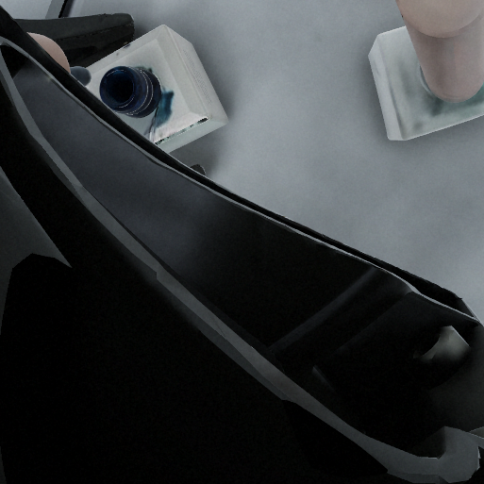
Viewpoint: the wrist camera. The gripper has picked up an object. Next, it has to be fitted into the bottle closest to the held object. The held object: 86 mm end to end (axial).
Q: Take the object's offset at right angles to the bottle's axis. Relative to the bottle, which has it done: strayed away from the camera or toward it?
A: away
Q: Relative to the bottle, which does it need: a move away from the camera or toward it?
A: toward
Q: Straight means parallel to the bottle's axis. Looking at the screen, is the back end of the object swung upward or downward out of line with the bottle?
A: downward
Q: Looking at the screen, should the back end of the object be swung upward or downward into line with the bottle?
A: upward
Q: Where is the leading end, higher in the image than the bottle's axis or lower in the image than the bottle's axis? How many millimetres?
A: higher, 0.3 mm
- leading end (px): [84, 77]
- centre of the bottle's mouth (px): [118, 88]
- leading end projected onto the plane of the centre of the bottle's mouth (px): [108, 84]
